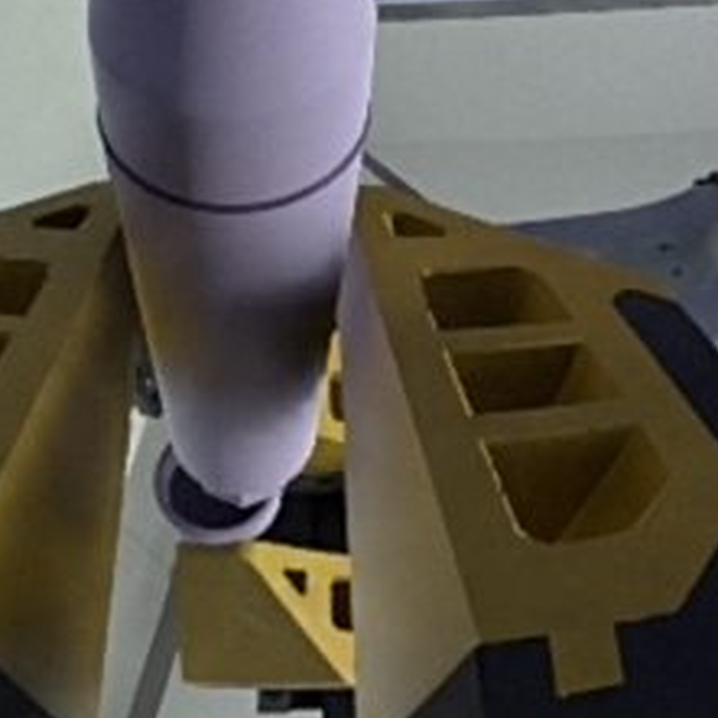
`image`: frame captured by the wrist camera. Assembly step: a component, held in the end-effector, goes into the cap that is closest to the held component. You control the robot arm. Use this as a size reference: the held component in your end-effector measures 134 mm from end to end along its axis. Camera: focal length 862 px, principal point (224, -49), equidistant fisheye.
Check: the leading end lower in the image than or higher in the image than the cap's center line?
Higher
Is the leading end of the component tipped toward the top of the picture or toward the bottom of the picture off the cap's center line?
Down
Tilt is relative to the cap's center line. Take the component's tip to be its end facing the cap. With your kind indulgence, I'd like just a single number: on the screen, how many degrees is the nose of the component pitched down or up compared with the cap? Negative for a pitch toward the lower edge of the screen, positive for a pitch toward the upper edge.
-5°
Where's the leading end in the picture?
(243, 459)
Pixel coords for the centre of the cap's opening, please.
(216, 479)
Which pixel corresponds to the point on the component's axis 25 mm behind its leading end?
(242, 405)
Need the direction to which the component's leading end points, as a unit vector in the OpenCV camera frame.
[0.03, 0.79, 0.61]
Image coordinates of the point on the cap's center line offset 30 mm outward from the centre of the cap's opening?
(207, 434)
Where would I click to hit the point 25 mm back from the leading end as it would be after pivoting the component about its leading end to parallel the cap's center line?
(242, 419)
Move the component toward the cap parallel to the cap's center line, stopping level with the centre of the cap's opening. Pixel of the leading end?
(244, 464)
